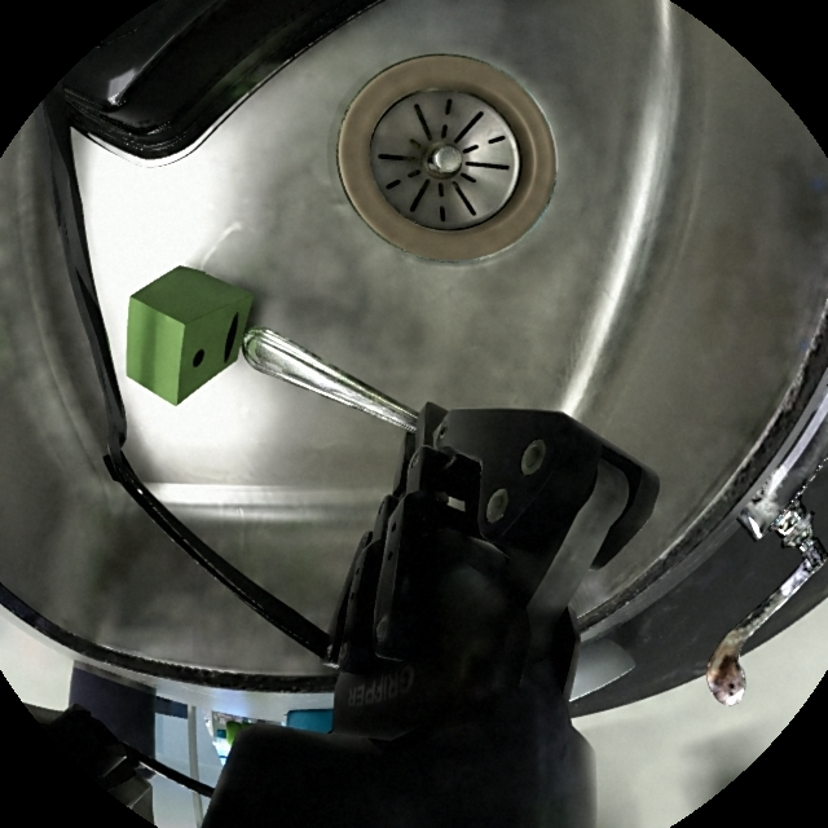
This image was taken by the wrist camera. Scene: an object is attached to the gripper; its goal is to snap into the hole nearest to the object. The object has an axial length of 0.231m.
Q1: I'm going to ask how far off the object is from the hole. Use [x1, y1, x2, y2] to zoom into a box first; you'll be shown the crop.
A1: [220, 250, 400, 430]
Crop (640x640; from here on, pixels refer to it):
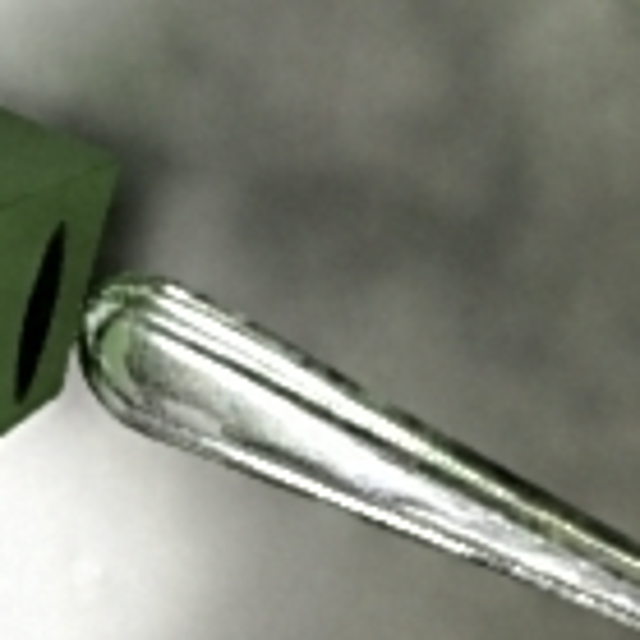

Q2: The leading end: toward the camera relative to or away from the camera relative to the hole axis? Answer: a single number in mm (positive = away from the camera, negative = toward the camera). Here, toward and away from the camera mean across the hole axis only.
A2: -0.2

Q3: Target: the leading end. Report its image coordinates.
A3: (80, 319)

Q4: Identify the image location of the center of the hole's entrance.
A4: (39, 316)

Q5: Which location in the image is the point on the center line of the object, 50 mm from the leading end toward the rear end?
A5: (412, 482)

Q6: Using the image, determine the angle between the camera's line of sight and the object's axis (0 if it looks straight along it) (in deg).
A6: 67 deg

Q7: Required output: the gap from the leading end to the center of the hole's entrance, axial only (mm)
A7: 6.0 mm

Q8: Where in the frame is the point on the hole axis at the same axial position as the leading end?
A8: (74, 333)

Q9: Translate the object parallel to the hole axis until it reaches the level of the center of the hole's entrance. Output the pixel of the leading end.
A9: (45, 302)
